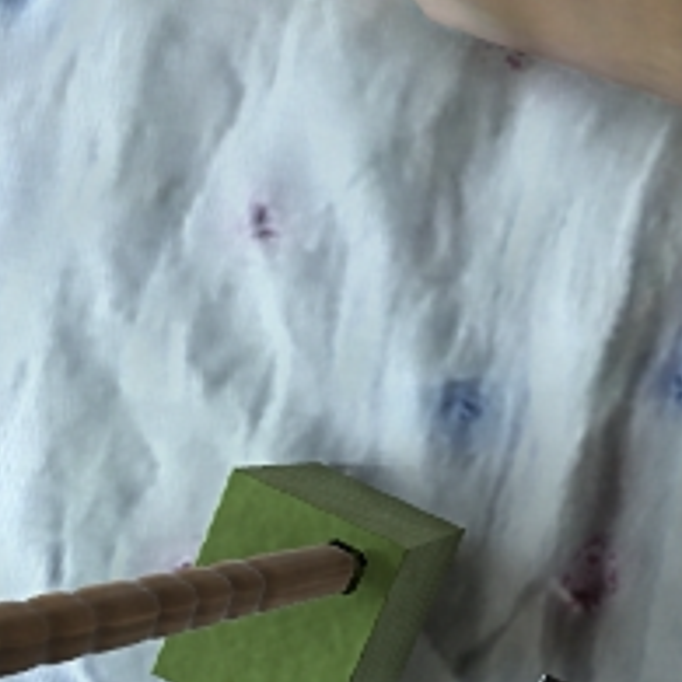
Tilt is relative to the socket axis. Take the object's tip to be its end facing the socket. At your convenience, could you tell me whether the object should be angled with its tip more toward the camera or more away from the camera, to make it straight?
Away
